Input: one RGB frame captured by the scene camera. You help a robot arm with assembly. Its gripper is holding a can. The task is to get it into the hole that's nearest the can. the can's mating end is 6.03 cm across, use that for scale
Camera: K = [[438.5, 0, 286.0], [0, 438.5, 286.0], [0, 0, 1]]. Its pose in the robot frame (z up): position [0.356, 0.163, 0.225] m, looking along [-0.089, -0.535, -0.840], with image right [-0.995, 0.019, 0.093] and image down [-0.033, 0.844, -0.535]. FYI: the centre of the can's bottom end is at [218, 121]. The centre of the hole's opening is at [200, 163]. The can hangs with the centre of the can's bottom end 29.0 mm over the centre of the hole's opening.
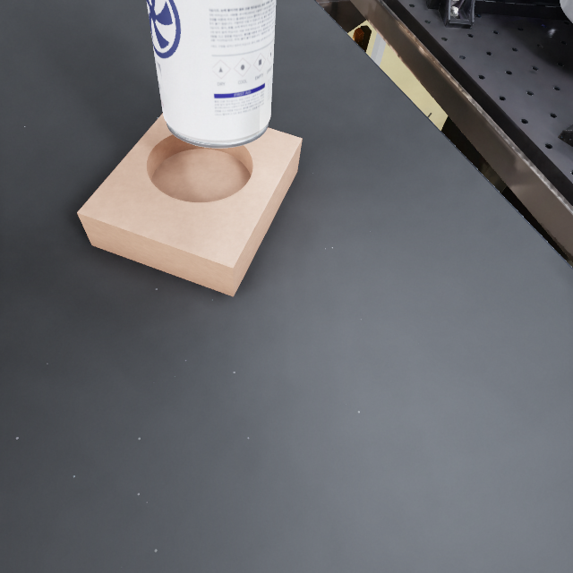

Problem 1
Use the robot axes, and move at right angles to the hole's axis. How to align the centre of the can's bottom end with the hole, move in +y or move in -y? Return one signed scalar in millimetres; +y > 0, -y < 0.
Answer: 4
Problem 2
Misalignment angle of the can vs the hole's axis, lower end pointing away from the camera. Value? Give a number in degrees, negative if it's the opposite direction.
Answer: -9
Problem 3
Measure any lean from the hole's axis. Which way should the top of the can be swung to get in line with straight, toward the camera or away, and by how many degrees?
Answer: Toward the camera, 9°
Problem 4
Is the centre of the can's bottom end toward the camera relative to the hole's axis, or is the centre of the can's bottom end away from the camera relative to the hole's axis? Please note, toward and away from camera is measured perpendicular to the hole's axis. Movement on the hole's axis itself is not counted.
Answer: Away
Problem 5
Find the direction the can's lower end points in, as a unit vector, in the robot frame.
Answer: [-0.02, 0.15, -0.99]
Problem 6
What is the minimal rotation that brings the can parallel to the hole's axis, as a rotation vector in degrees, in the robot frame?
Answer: [-9, -1, 0]
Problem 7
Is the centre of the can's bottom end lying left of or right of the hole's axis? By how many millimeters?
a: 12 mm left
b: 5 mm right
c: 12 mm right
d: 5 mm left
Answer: c
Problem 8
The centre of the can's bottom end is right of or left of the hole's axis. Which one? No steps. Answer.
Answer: Right
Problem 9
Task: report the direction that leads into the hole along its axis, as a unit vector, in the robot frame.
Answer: [0.00, 0.00, -1.00]
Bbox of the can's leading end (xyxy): [166, 97, 268, 149]
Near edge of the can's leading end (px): [220, 149]
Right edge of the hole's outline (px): [252, 162]
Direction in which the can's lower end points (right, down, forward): [-0.07, 0.66, 0.75]
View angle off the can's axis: 62°
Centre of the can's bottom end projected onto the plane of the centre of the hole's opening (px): [219, 160]
